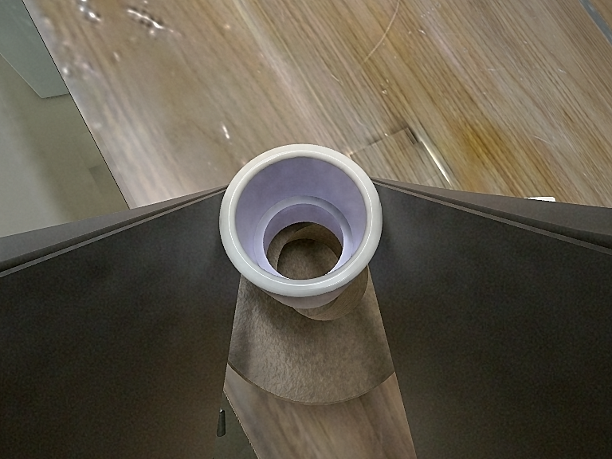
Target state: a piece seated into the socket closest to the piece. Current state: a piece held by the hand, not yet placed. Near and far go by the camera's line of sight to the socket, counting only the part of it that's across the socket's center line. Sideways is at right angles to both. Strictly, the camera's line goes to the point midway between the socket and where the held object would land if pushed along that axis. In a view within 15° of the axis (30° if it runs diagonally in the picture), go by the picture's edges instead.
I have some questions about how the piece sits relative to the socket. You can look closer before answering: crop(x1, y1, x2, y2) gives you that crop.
crop(220, 150, 470, 400)
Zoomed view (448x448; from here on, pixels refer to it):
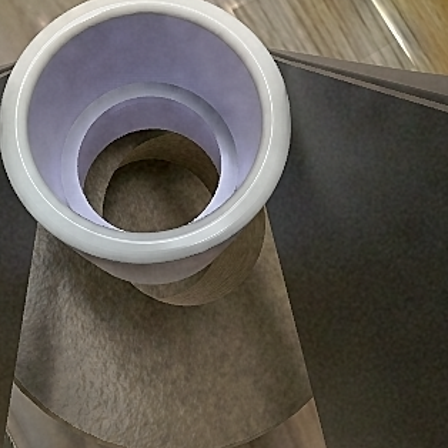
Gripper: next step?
Swing the piece's rear end 10.1 degrees down in the image and 12.5 degrees away from the camera, pivoting on its leading end. Shift the piece 6.4 mm down in the image and 6.4 mm away from the camera. Then slide it straight in.
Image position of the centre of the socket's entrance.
[187, 216]
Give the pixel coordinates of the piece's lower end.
[152, 195]
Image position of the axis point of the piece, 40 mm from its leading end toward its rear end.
[145, 123]
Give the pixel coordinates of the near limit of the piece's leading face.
[73, 233]
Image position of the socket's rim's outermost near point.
[108, 250]
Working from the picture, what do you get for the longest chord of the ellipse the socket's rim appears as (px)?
173 px
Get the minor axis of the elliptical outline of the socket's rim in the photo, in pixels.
161 px
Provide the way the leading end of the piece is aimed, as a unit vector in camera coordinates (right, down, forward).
[0.02, 0.31, 0.95]
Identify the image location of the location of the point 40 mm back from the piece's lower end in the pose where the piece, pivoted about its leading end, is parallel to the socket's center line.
[233, 149]
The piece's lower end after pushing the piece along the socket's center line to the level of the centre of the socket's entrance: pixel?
[147, 198]
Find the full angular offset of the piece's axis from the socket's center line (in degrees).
16.0 degrees
